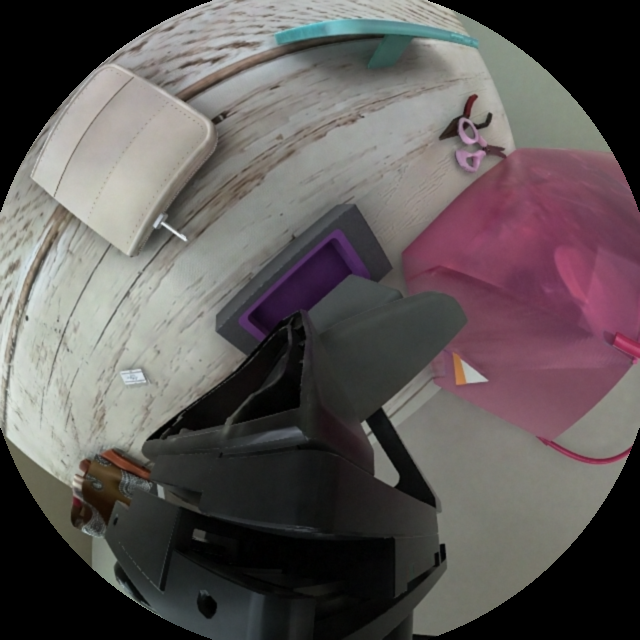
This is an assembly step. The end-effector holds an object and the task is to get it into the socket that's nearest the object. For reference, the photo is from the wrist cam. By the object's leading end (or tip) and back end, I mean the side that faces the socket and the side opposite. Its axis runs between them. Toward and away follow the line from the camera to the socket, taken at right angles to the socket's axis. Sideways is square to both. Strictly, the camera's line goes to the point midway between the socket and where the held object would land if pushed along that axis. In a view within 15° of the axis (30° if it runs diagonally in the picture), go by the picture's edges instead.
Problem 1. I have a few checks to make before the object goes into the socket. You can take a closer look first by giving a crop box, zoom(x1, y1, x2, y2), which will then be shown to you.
zoom(140, 160, 420, 440)
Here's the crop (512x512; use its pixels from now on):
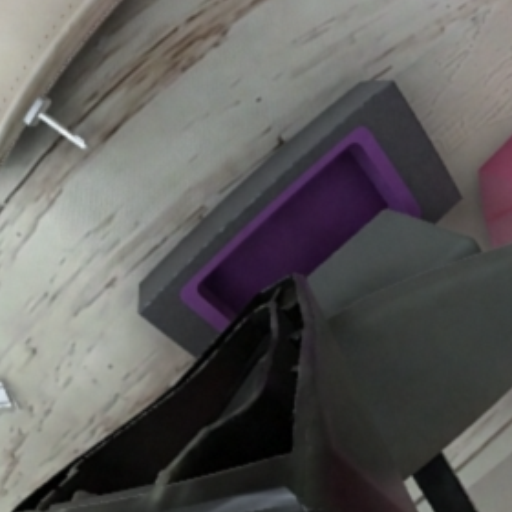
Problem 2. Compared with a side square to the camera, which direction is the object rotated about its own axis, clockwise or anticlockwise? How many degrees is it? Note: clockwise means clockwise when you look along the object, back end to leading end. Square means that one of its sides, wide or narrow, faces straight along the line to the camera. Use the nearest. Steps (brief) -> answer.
Across its leading end, its midline runs from (268,368) to (410,241)
Square to the camera, that would run from (271,371) to (408,238)
So it's rolled about 3° clockwise
=> Clockwise, 3°
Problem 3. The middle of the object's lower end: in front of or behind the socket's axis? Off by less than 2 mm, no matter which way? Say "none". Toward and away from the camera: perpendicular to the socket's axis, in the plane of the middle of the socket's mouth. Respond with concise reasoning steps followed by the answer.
Leading end at (340,305), socket at (308,250)
Gap along the axis ≈ 6.7 mm
Pushed straight in, it lands at (332,297)
Its miss has a component of 50.1 px away from the viewer
Scale that way ≈ 2.4 px/mm
Offset = 50.1 / 2.4 = 20.9 mm
=> Behind
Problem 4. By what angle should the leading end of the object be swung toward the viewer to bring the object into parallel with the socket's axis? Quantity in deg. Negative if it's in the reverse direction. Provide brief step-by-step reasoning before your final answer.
If it were straight, the object would be seen about 36° from end-on
It's seen about 28° from end-on
Its back end leans 36 - 28 = 8° toward the viewer, so its leading end points away from the viewer
=> +8
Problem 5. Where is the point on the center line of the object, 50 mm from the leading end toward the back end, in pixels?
(404,371)
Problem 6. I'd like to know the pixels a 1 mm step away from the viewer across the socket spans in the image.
2.6
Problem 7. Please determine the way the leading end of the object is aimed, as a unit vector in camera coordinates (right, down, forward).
[-0.31, -0.32, 0.90]
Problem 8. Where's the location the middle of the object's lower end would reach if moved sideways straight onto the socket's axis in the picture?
(315,257)
